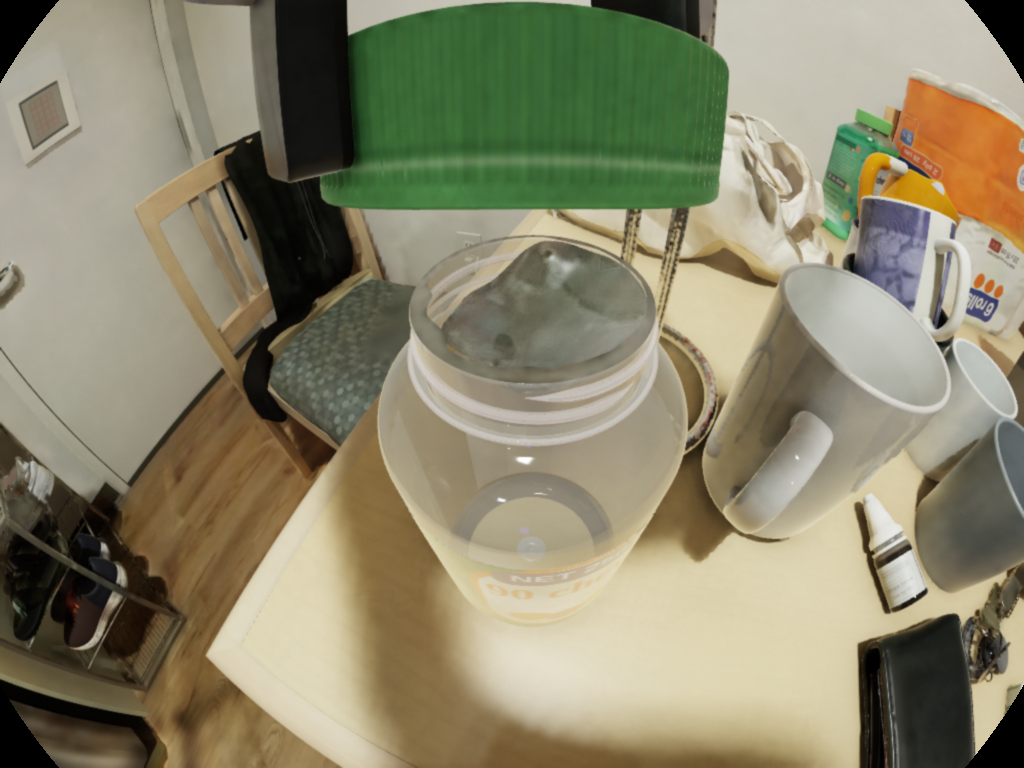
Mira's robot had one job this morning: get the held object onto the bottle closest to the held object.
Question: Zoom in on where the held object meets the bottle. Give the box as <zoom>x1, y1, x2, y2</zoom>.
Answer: <zoom>150, 0, 770, 620</zoom>
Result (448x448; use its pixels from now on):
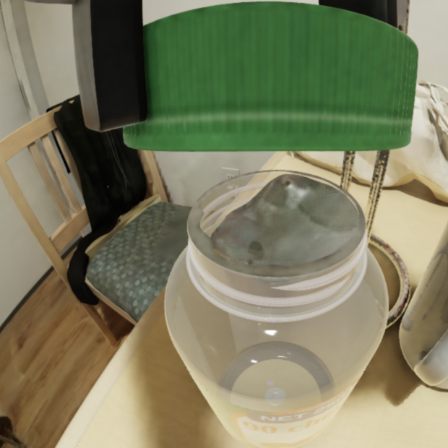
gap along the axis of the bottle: 25.6 mm
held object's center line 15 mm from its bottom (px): [266, 56]
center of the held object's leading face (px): [267, 124]

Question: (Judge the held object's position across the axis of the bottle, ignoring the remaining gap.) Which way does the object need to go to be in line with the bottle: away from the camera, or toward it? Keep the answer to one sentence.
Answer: It needs to go away from the camera.

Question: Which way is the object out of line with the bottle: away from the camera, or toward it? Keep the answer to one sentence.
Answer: It is out of line toward the camera.

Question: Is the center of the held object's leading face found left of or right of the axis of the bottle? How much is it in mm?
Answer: left, 1.8 mm

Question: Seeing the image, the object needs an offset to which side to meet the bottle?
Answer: The right
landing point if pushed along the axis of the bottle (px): [269, 219]
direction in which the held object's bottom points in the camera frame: [0.01, 0.81, 0.59]

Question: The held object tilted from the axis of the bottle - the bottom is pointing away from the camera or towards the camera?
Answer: towards

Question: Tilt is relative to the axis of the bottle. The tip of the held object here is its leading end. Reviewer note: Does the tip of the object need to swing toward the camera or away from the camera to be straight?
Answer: The tip needs to swing 12° away from the camera.
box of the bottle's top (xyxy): [186, 169, 366, 278]

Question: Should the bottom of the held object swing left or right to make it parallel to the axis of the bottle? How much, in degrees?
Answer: right, 1 degree
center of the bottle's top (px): [276, 210]
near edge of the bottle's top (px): [278, 278]
